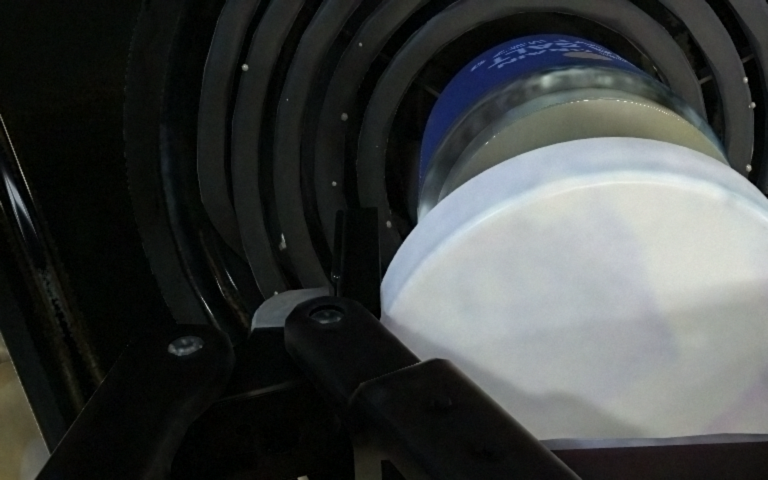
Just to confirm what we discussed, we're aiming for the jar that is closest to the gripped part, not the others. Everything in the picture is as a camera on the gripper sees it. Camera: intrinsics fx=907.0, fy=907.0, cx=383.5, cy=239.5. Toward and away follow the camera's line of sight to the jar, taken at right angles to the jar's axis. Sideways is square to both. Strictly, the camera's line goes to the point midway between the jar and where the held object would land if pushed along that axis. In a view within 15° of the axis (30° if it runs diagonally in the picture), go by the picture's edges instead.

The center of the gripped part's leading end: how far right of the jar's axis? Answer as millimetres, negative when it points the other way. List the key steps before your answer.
Leading end at (581,328), jar at (589,254)
Gap along the axis ≈ 29.1 mm
Pushed straight on, it lands at (556,268)
Its miss has a component of 36.3 px left
Scale that way ≈ 5.43 px/mm
Offset = 36.3 / 5.43 = 6.7 mm
Answer: -6.7

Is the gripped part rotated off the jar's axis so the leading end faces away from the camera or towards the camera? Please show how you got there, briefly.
If it were straight, the gripped part would be seen about 24° from end-on
It's seen about 38° from end-on
Its tail end leans 38 - 24 = 14° away from the camera, so its leading end points towards the camera
Answer: Towards
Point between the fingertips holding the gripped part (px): (545,238)
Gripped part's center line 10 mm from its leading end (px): (596,368)
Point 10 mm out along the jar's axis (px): (599,271)
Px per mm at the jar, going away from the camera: 5.1
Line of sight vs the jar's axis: 20°
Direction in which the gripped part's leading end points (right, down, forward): [-0.03, -0.51, 0.86]
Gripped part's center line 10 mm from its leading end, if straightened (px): (593,354)
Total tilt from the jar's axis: 14°
